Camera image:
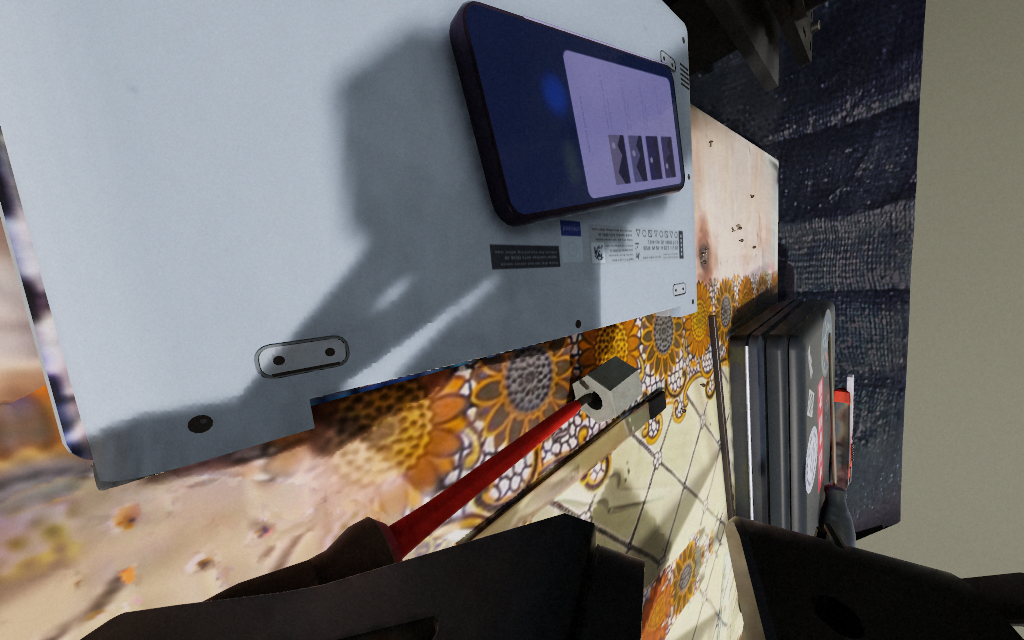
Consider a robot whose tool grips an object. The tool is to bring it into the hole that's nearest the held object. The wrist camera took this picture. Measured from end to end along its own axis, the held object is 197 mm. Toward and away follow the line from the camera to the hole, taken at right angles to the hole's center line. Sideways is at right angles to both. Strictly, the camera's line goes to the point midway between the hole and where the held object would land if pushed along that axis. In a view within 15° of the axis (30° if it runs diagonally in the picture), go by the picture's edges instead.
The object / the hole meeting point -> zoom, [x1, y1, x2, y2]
[540, 340, 640, 440]
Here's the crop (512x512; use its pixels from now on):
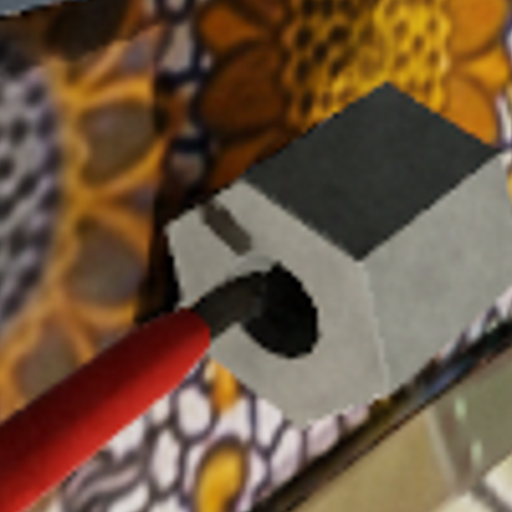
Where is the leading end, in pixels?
[264, 276]
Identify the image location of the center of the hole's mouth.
[270, 305]
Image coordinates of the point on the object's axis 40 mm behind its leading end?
[18, 448]
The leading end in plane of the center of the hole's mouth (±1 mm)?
yes
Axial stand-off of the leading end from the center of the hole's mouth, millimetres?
0.3 mm
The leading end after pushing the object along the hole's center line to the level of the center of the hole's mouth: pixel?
[266, 274]
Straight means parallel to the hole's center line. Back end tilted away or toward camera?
toward
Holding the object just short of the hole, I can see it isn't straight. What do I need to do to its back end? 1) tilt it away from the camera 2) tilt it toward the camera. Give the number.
1
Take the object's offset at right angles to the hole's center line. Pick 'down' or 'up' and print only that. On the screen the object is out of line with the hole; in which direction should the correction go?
down
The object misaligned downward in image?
No
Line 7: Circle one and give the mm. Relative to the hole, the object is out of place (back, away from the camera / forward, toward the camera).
Forward, toward the camera, 2.4 mm
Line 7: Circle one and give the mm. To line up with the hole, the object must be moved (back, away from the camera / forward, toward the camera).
Back, away from the camera, 2.4 mm
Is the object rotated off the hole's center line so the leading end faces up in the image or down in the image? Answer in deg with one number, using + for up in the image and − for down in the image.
-1
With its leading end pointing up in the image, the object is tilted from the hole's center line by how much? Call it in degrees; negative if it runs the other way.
-1
